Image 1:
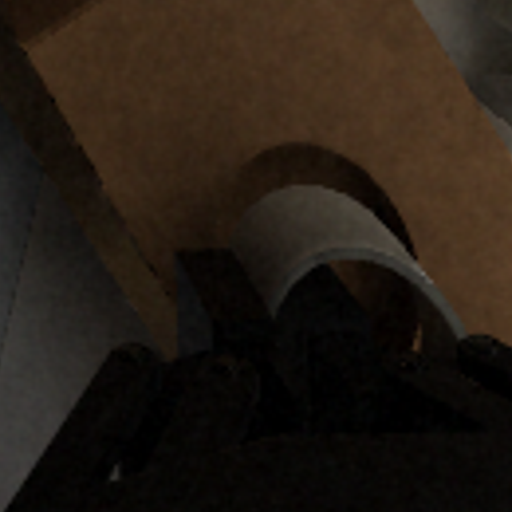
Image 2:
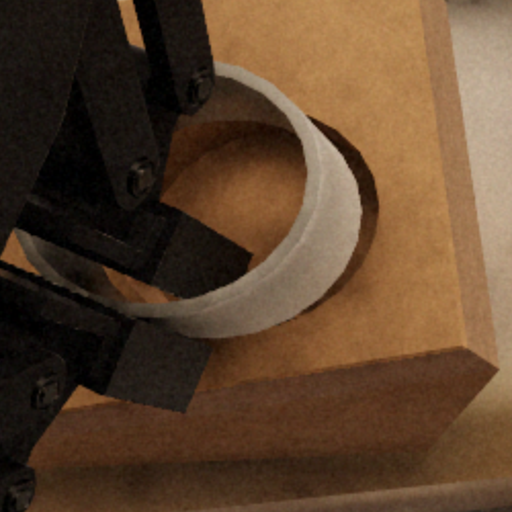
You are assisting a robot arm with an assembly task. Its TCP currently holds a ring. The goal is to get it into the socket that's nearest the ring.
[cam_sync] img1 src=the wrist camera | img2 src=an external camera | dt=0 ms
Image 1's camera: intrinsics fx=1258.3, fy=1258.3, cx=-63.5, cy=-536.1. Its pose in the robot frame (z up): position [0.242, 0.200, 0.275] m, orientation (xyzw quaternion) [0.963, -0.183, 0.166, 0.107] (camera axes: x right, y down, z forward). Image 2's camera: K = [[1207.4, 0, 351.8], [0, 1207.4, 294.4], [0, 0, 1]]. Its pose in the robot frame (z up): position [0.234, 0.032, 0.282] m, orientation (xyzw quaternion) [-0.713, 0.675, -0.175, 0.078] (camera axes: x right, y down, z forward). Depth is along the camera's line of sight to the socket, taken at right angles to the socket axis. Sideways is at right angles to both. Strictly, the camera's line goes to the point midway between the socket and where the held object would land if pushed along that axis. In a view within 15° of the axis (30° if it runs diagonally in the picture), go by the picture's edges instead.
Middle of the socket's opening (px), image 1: [318, 269]
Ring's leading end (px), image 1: [324, 312]
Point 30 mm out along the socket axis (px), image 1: [397, 386]
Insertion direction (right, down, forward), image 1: [-0.02, 0.15, 0.99]
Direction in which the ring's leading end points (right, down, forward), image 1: [-0.03, 0.13, 0.99]
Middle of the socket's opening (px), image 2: [241, 217]
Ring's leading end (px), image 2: [219, 222]
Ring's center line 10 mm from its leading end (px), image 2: [188, 202]
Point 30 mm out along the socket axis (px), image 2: [136, 153]
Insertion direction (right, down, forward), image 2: [0.27, 0.16, 0.95]
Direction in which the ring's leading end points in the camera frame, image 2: [0.24, 0.16, 0.96]
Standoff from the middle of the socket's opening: 0.0089 m
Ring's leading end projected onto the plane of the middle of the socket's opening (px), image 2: [246, 237]
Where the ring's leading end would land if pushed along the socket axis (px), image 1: [304, 281]
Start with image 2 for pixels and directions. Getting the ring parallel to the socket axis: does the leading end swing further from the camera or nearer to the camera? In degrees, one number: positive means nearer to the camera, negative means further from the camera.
1
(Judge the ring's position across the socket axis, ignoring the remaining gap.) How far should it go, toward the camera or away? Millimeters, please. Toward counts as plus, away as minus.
-1.9 mm
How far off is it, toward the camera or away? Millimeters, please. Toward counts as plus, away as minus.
+1.9 mm
